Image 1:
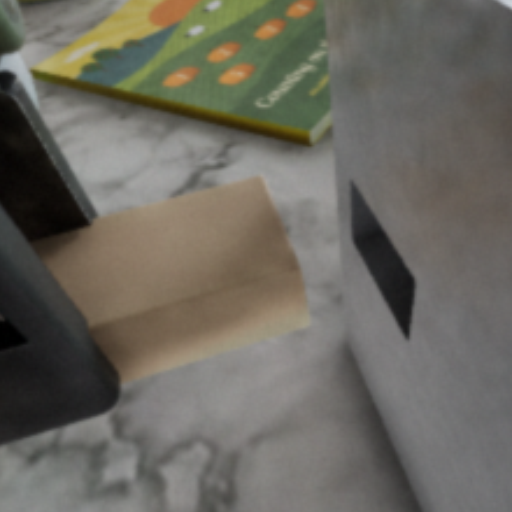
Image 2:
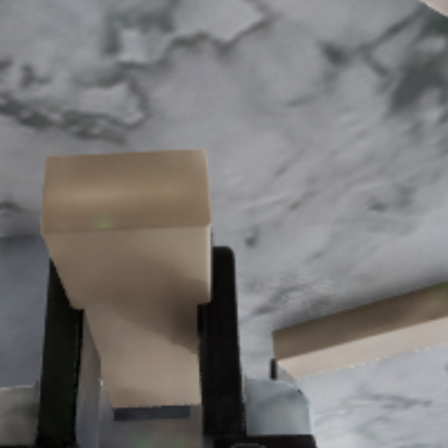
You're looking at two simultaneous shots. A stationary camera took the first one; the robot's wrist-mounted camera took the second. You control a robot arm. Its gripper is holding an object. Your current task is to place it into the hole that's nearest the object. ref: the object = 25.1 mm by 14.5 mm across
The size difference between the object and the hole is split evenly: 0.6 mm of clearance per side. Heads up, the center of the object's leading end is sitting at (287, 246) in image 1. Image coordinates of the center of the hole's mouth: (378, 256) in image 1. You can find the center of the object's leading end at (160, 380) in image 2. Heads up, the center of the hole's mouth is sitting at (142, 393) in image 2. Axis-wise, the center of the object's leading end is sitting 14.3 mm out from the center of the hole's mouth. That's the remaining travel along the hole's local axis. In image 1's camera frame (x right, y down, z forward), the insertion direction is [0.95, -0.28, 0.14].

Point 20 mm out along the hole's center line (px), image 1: (265, 290)
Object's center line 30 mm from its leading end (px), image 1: (111, 297)
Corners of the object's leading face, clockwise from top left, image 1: (263, 172), (302, 268), (312, 327), (276, 231)
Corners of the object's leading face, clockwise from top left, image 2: (112, 357), (207, 352), (210, 404), (112, 409)
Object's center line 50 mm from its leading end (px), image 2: (141, 277)
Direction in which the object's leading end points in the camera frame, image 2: [0.02, 0.41, 0.91]
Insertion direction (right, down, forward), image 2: [0.03, 0.40, 0.91]
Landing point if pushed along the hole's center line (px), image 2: (164, 399)
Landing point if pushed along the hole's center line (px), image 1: (364, 224)

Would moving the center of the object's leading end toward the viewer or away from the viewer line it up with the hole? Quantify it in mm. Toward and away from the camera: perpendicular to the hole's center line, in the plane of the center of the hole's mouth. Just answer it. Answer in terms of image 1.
Toward, 3 mm

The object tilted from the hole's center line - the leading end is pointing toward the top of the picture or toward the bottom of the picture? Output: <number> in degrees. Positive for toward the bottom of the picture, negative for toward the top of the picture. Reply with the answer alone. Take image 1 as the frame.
0.0

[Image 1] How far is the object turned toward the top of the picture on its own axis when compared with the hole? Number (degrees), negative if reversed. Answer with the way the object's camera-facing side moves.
0.5

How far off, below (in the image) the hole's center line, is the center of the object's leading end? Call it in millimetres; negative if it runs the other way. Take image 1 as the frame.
-6

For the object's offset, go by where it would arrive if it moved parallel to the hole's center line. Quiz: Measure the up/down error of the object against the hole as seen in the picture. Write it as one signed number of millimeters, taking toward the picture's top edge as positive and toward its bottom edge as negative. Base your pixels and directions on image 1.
+6 mm
